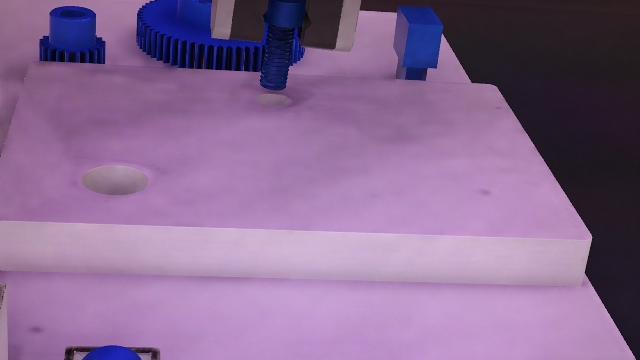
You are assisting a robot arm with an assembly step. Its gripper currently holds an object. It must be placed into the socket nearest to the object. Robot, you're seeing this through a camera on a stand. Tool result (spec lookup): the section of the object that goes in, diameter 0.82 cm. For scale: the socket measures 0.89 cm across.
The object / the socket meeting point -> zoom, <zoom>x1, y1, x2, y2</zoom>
<zoom>160, 0, 330, 170</zoom>
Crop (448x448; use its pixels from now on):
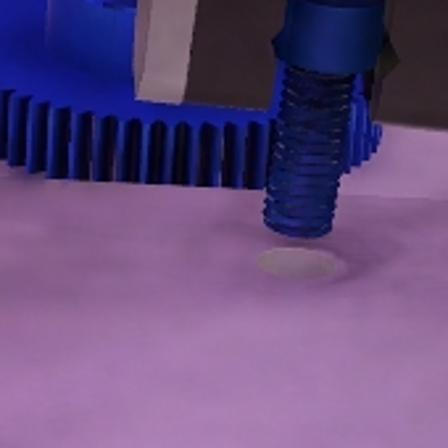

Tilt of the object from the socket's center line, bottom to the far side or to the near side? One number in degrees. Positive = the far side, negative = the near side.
+1

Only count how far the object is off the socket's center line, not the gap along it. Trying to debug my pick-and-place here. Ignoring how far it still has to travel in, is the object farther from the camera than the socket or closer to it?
Closer

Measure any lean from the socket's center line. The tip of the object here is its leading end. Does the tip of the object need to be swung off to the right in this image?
Yes.

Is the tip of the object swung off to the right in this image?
No.

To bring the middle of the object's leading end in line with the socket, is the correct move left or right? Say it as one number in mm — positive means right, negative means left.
+0.4
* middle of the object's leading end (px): (296, 224)
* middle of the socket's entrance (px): (296, 262)
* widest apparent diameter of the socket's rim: 78 px
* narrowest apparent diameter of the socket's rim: 29 px
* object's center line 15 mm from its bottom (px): (314, 100)
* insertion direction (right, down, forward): [-0.10, 0.89, 0.44]
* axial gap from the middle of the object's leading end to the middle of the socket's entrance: 6.1 mm
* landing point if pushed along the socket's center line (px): (292, 273)
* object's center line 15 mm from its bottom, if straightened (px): (307, 98)
